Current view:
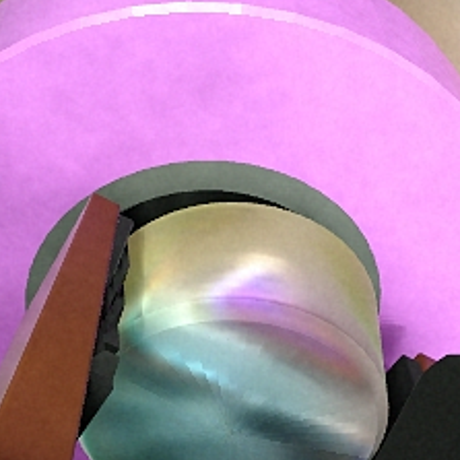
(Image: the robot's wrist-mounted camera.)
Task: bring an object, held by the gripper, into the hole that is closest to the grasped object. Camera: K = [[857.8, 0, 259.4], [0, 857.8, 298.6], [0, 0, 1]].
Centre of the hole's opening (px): (205, 316)
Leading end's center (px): (233, 325)
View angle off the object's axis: 42°
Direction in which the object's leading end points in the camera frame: [0.01, -0.65, 0.76]
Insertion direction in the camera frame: [-0.06, -0.66, 0.75]
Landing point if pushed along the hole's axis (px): (232, 311)
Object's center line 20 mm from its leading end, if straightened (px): (237, 419)
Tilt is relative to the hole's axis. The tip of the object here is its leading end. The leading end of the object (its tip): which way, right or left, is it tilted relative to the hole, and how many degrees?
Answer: Right, 4°
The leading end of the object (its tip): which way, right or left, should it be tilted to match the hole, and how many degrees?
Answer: Left, 4°
